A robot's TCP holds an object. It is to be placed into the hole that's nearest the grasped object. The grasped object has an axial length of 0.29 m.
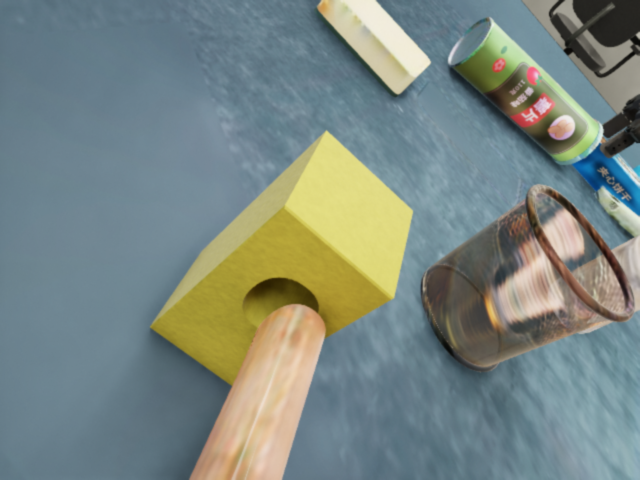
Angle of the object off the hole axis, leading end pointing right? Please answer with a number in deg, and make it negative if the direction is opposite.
-1

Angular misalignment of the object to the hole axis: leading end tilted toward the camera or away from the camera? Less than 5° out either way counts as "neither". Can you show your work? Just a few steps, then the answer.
Leading end at (290, 331)
50 mm back along its center line: (250, 441)
If it were straight, that would be at (238, 460)
The difference has a component of 17.9 px toward the camera
At about 1.65 px/mm, that's 17.9 / 1.65 = 10.8 mm
Its rear end leans asin(10.8 / 50) = 12° that way, so its leading end points away from the camera
=> away

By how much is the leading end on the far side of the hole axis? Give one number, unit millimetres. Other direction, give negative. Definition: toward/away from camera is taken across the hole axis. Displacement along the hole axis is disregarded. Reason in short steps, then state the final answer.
Leading end at (290, 331), hole at (279, 308)
Gap along the axis ≈ 4.3 mm
Pushed straight in, it lands at (294, 323)
Its miss has a component of 8.2 px away from the camera
Scale that way ≈ 1.78 px/mm
Offset = 8.2 / 1.78 = 4.6 mm
=> +4.6
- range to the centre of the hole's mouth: 19.0 cm
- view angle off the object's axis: 39°
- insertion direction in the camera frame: [0.26, -0.61, 0.75]
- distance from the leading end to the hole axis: 8.4 mm
